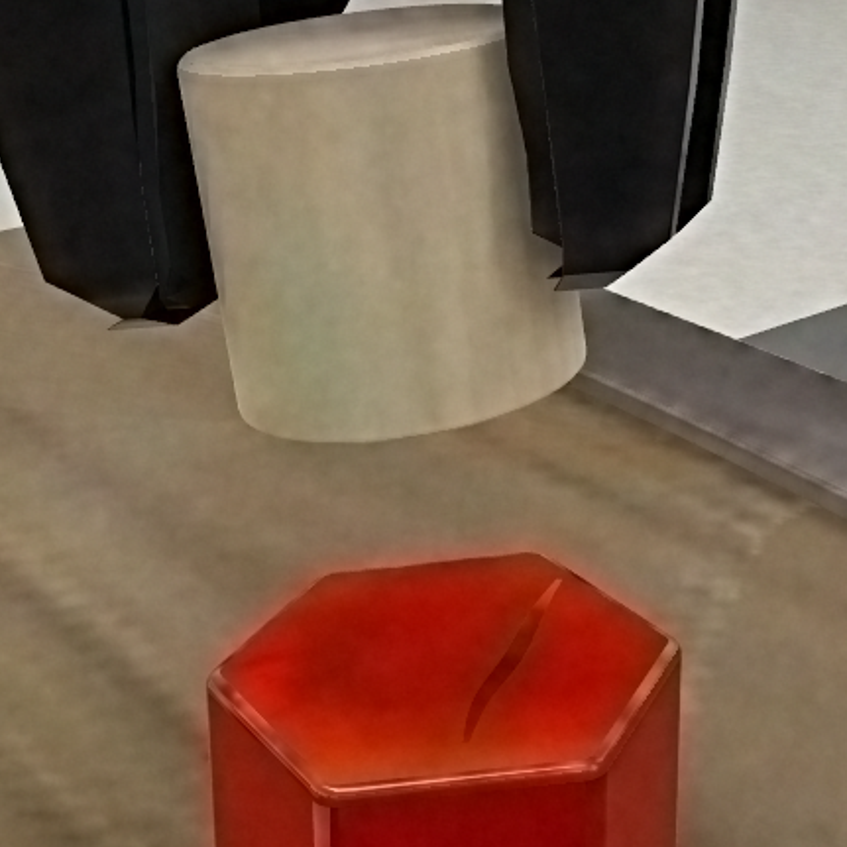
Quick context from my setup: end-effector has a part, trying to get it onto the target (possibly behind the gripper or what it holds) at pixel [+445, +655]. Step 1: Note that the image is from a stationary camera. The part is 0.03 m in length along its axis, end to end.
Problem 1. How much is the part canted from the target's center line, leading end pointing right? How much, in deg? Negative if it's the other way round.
7.6
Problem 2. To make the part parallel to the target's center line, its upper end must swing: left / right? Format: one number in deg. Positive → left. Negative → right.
-7.6
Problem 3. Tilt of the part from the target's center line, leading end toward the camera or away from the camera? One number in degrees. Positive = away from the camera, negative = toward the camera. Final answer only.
-4.1
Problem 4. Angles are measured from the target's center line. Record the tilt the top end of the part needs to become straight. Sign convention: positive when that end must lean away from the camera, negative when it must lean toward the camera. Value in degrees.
-4.1°
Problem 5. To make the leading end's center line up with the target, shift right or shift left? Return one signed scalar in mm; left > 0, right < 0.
-2.2
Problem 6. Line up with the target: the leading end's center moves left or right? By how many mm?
right, 2.2 mm
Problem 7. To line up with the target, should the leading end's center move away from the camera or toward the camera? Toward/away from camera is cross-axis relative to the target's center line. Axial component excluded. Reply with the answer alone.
toward
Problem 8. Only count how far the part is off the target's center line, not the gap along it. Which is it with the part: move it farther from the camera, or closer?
Move it closer to the camera, 2.4 mm.
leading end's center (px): (415, 380)
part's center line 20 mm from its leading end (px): (378, 151)
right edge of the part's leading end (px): (586, 353)
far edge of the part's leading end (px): (417, 329)
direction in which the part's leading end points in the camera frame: [0.11, 0.97, 0.23]
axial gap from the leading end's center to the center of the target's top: 25.0 mm
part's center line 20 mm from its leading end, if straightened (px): (411, 153)
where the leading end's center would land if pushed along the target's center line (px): (419, 643)
